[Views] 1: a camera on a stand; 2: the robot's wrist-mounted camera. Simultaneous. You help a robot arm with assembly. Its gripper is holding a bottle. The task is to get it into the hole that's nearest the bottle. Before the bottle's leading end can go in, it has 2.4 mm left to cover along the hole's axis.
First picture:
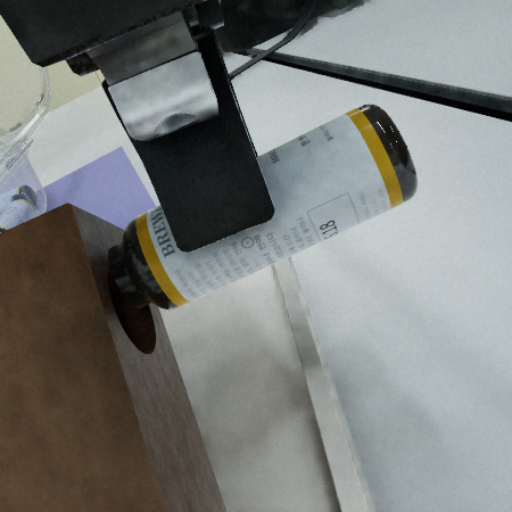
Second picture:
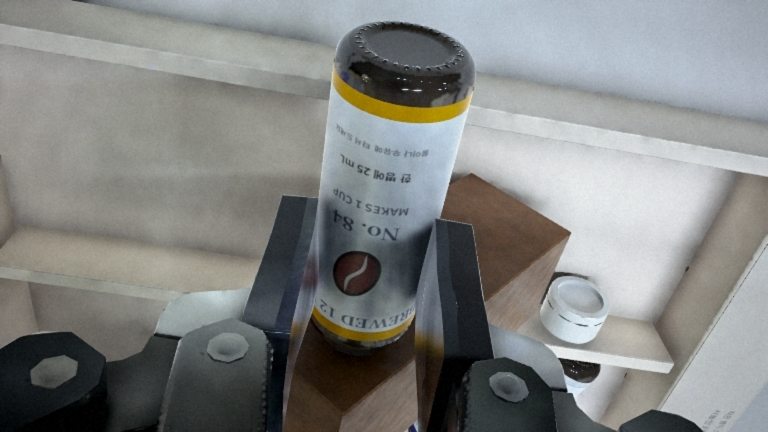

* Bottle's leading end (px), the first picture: [126, 277]
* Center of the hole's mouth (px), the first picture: [133, 306]
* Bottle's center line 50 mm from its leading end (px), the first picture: [318, 185]
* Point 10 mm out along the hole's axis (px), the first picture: [169, 291]
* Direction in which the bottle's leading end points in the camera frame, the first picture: [-0.89, 0.43, 0.14]
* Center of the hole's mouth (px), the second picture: [357, 310]
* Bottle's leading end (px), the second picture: [357, 327]
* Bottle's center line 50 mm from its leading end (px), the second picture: [391, 143]
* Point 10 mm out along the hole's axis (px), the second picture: [364, 279]
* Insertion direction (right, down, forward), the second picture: [-0.18, 0.79, 0.59]
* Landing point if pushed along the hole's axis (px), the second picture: [355, 335]
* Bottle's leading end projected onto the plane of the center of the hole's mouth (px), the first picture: [117, 281]

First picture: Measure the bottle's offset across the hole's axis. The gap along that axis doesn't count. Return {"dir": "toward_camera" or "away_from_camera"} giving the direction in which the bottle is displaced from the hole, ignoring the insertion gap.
{"dir": "toward_camera"}

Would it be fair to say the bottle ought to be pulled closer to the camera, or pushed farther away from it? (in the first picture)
pushed

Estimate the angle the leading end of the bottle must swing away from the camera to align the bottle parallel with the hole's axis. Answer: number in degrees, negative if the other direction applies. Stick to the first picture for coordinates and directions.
1

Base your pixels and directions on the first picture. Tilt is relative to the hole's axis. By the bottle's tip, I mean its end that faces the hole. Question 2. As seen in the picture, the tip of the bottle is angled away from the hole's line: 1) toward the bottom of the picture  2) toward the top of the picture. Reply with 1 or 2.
1

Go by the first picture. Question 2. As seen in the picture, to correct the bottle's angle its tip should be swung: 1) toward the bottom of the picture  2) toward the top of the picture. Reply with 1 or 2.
2
